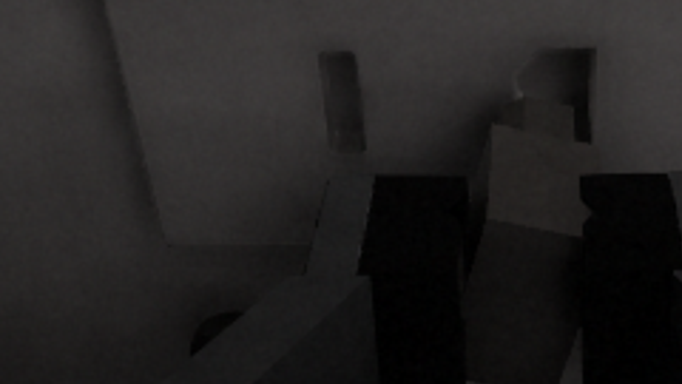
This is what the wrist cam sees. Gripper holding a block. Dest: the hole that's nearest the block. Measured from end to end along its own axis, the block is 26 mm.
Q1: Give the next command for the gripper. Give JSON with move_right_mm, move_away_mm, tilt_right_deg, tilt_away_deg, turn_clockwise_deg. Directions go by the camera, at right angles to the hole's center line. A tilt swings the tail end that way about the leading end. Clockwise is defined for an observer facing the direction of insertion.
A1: {"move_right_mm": 4.0, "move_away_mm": -1.5, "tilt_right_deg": 0, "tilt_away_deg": 6, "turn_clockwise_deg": 0}

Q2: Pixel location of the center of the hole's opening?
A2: (554, 107)

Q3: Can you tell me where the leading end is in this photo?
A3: (523, 155)

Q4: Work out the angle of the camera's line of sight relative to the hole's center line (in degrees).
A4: 40

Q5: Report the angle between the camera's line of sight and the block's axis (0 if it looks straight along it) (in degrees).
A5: 36

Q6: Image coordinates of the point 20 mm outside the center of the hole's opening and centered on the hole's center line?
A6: (557, 225)

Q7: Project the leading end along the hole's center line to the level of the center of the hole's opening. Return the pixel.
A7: (523, 116)
